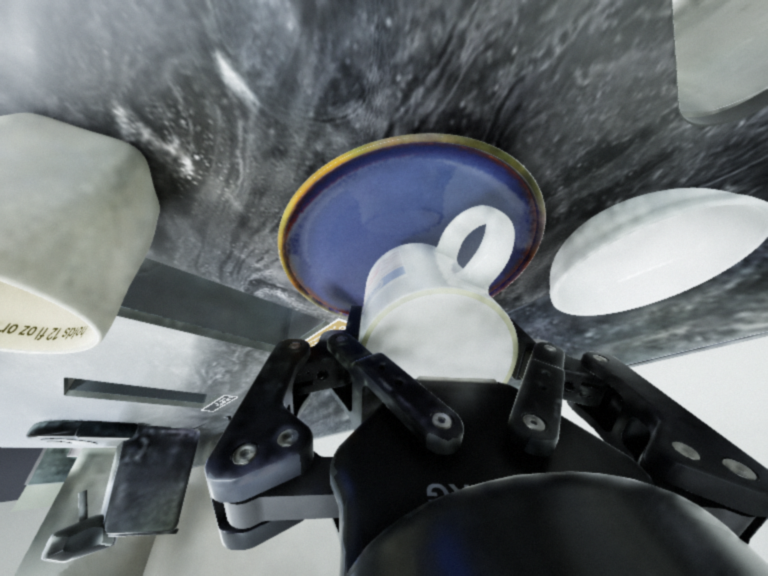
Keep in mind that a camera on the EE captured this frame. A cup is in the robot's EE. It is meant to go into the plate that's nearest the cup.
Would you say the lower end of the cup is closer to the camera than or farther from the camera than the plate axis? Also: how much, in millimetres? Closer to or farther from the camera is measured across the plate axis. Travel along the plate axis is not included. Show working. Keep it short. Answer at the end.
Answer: Leading end at [414, 290], plate at [409, 267]
Gap along the axis ≈ 24.8 mm
Pushed straight in, it lands at [410, 268]
Its miss has a component of 1.2 px farther from the camera
Scale that way ≈ 0.72 px/mm
Offset = 1.2 / 0.72 = 1.7 mm
Final answer: 1.7 mm farther
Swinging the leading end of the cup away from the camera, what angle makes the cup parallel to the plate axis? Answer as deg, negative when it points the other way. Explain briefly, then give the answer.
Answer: If it were straight, the cup would be seen about 55° from end-on
It's seen about 23° from end-on
Its rear end leans 55 - 23 = 32° closer to the camera, so its leading end points farther from the camera
Final answer: -32
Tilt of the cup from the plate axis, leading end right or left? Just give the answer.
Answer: Left
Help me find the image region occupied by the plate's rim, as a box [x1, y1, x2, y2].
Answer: [283, 143, 539, 324]
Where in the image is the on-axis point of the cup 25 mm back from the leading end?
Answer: [418, 303]
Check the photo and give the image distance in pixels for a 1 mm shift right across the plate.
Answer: 1.1
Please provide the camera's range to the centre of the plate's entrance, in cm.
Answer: 23.3 cm
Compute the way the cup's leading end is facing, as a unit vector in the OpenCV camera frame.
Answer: [-0.02, -0.37, 0.93]
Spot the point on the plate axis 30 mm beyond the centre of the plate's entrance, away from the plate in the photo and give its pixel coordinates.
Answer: [413, 294]
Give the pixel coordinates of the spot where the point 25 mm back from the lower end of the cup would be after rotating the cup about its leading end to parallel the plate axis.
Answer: [418, 316]
